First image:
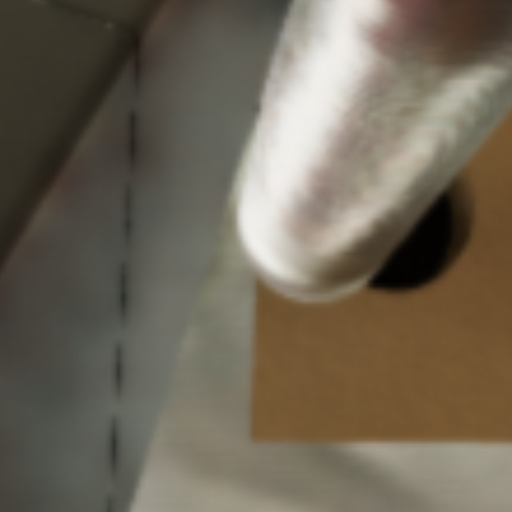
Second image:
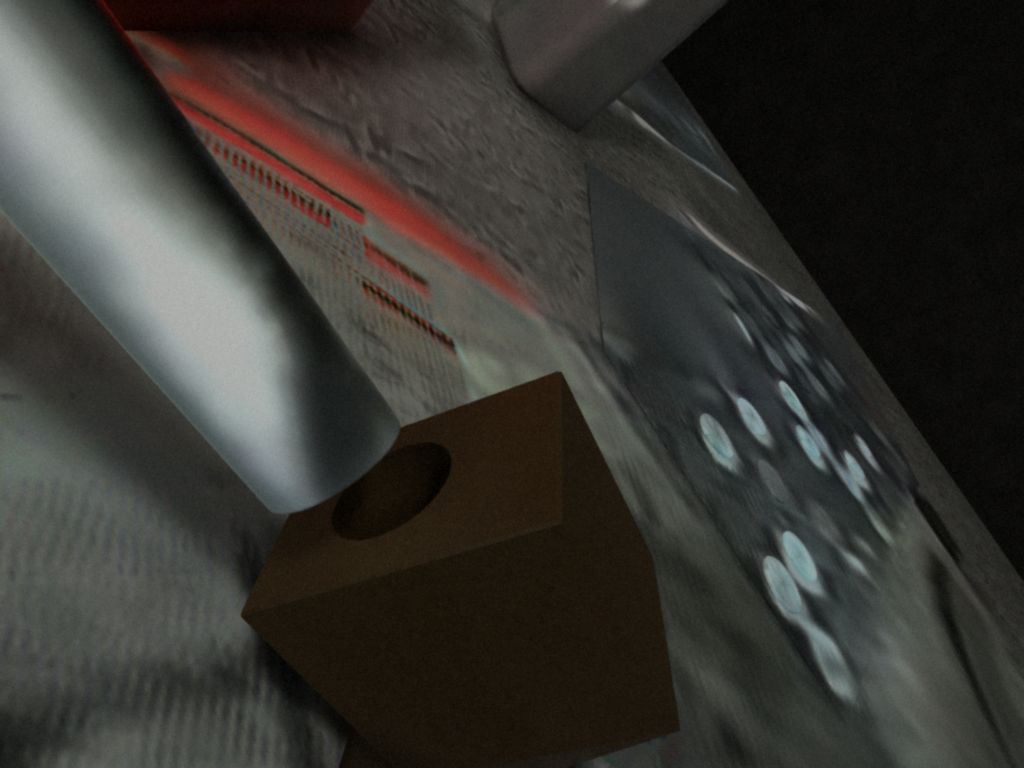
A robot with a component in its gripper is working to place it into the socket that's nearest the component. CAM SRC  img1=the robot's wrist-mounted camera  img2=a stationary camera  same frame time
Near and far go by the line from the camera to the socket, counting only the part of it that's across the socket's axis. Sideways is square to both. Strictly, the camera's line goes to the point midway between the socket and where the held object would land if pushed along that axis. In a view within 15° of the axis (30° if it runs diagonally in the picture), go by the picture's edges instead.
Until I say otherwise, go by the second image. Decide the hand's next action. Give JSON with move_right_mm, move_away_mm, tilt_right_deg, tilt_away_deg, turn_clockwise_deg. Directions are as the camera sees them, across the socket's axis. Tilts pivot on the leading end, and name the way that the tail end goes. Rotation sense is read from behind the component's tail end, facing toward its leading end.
{"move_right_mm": 4.5, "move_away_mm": 11.3, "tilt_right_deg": 1, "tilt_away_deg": -2, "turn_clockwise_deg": 0}
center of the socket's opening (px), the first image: [395, 205]
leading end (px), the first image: [316, 218]
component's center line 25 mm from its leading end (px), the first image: [326, 197]
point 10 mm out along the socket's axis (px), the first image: [399, 200]
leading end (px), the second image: [337, 465]
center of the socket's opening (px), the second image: [391, 488]
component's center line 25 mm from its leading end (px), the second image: [225, 324]
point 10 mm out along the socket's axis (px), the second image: [360, 445]
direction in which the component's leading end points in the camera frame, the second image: [0.45, 0.77, 0.44]
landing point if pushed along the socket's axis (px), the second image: [390, 534]
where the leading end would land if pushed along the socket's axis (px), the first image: [313, 225]
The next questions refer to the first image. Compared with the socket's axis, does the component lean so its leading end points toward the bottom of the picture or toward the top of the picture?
down
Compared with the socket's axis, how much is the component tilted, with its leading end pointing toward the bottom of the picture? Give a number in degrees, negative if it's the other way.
2
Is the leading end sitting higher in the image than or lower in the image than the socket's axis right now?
lower
